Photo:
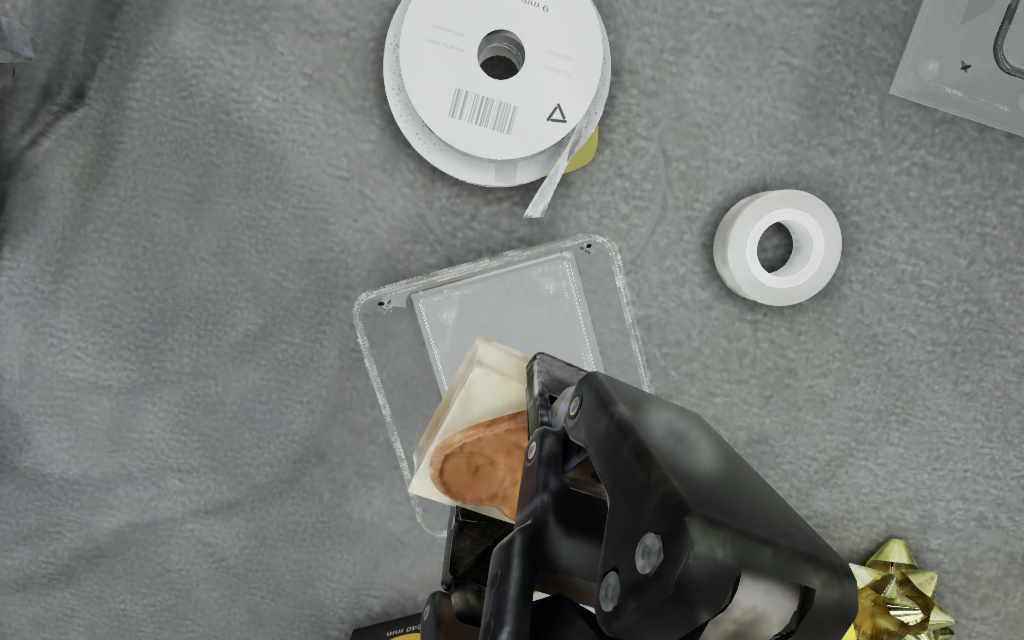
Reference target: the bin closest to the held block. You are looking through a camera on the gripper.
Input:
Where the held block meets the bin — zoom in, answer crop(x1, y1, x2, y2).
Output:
crop(310, 20, 930, 640)
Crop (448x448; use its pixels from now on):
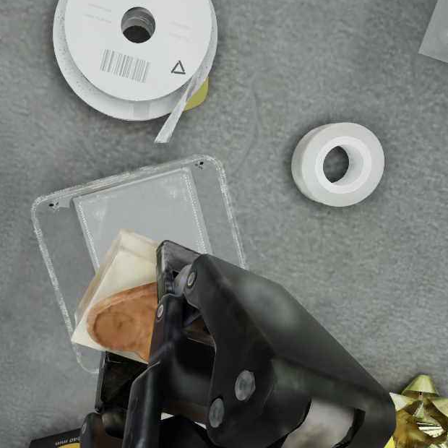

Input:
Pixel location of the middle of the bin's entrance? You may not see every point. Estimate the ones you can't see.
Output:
(147, 268)

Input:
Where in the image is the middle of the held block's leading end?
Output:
(148, 291)

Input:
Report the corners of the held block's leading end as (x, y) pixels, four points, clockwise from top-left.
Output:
(120, 226), (226, 268), (172, 345), (74, 312)

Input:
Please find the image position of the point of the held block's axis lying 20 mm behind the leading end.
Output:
(150, 322)

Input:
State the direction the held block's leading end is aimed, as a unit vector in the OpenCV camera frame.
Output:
[-0.04, -0.49, 0.87]

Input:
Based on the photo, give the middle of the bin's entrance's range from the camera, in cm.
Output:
23.1 cm

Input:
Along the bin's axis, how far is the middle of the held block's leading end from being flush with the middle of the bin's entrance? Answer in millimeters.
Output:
32.7 mm

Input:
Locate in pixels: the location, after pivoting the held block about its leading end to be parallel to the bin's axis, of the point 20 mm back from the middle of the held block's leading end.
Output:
(149, 307)

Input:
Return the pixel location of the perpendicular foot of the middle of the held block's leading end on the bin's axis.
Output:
(148, 288)

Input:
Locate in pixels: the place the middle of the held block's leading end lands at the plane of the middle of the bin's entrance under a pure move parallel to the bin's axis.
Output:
(147, 270)

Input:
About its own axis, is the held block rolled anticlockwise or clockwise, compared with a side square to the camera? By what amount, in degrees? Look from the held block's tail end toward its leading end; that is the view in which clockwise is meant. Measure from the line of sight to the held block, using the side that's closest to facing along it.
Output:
Clockwise, 29.1°

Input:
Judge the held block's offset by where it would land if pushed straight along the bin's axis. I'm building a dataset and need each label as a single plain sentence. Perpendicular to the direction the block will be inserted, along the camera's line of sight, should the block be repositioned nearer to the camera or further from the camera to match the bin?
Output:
It should be repositioned nearer to the camera.

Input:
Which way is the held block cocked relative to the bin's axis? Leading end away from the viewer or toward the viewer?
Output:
Toward

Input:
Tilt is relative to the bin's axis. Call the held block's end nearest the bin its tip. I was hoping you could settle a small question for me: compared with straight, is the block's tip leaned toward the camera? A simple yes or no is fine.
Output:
Yes

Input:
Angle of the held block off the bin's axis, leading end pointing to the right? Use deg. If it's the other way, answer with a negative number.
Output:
0.0
